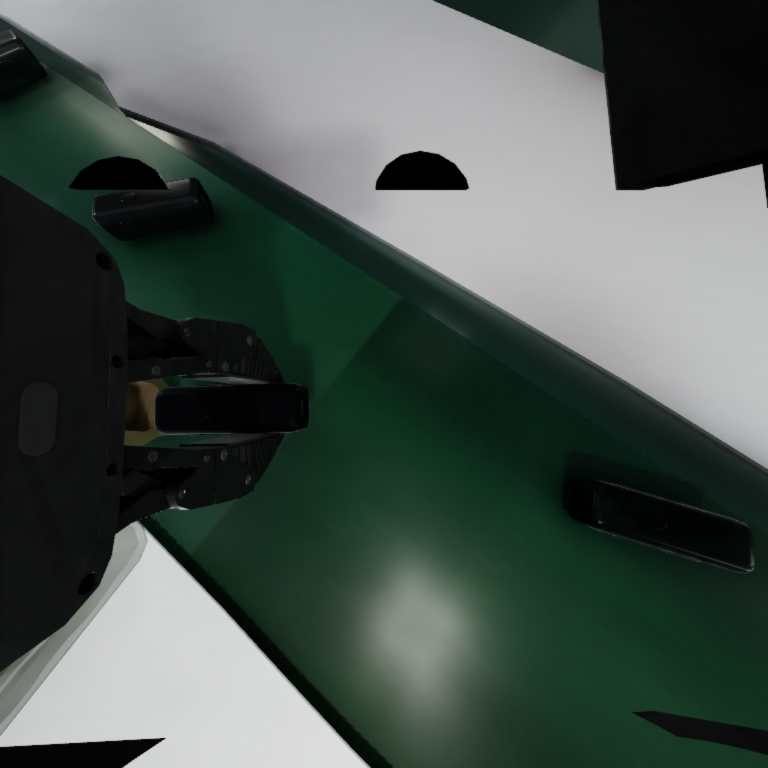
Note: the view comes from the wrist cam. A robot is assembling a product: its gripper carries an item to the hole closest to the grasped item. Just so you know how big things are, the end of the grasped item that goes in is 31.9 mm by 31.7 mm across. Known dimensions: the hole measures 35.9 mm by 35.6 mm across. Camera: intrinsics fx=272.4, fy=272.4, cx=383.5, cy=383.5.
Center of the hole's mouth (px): (135, 405)
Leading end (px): (171, 410)
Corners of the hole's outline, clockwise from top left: (116, 373), (161, 386), (152, 432), (103, 428)
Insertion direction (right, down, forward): [-1.00, 0.02, 0.02]
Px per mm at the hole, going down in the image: 1.4
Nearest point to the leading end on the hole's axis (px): (171, 404)
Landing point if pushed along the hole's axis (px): (135, 411)
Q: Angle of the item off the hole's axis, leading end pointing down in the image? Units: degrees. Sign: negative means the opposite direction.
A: 0
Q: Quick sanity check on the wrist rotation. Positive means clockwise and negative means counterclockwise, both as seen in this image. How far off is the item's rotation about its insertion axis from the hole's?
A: -10°
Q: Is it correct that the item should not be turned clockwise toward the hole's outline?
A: No
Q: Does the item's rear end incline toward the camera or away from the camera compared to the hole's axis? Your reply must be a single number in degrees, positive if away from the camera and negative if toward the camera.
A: -4
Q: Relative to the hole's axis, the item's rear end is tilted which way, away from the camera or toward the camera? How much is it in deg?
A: Toward, 4°
